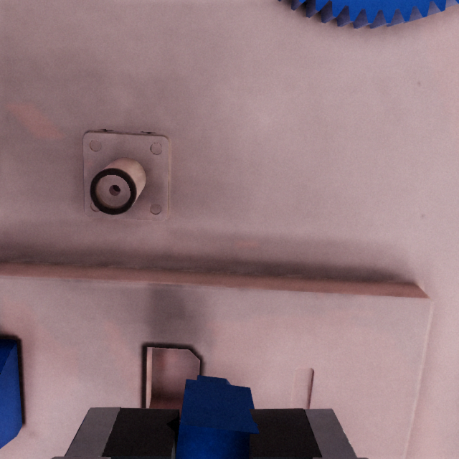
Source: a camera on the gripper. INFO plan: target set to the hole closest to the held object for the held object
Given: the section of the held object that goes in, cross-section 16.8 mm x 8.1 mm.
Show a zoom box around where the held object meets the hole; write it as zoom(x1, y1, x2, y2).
zoom(90, 249, 300, 459)
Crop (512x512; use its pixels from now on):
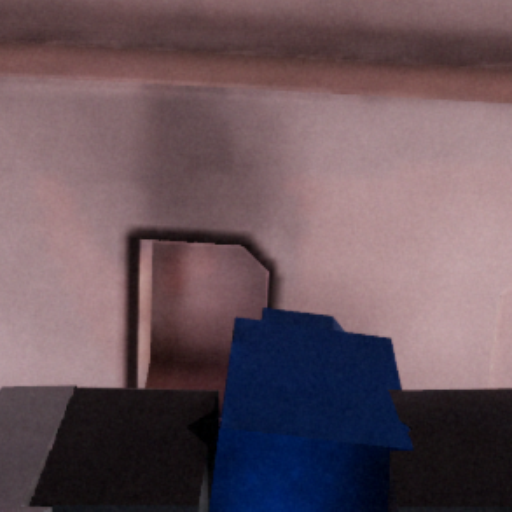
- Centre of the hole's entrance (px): (201,343)
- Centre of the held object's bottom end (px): (297,410)
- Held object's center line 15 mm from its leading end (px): (295,509)
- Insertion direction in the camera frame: [-0.02, -0.27, 0.96]
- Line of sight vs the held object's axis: 26°
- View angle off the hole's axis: 34°
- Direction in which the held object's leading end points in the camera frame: [-0.03, -0.10, 0.99]
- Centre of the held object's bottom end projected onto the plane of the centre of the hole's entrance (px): (298,344)

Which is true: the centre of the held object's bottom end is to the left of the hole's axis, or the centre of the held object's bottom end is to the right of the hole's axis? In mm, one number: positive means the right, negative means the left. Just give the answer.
9

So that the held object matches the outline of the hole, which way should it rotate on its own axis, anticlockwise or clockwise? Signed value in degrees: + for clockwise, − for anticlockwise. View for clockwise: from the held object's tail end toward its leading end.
-4

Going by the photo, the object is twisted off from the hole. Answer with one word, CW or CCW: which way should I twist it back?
CCW

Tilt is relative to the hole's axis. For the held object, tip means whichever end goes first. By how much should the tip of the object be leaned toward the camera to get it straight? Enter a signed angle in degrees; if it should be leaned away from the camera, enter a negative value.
10°

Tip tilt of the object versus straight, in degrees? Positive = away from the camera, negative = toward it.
+10°
